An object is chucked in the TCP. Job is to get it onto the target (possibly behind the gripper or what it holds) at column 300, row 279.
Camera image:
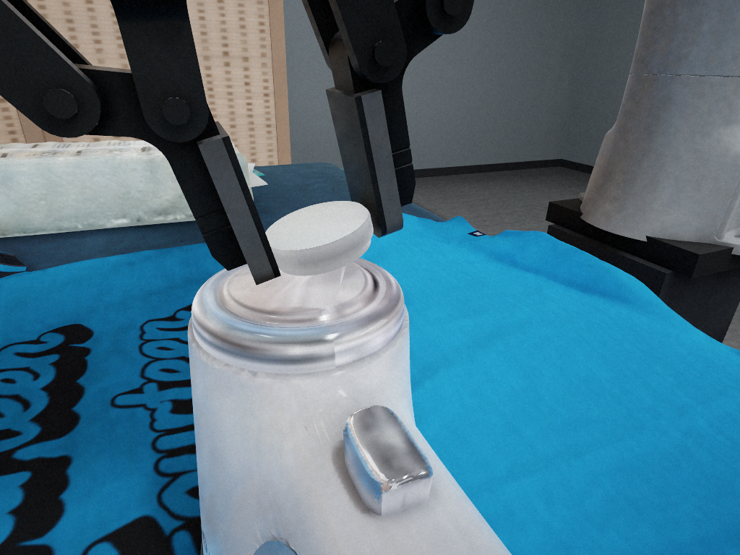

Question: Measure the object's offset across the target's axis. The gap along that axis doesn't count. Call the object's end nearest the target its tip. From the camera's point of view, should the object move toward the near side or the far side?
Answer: Toward the near side.
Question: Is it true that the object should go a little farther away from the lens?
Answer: No
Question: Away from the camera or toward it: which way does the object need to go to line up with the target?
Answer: toward
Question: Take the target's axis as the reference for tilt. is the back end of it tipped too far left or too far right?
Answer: left
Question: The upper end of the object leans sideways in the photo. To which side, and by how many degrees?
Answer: Left, 14°
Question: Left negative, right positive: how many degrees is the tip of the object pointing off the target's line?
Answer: 14°
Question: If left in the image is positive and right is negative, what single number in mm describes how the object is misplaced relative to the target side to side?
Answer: -6.6 mm
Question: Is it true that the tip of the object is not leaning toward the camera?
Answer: Yes
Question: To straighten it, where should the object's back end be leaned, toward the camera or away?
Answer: It should be leaned away from the camera.
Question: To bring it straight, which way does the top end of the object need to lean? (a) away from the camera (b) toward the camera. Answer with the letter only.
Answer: a
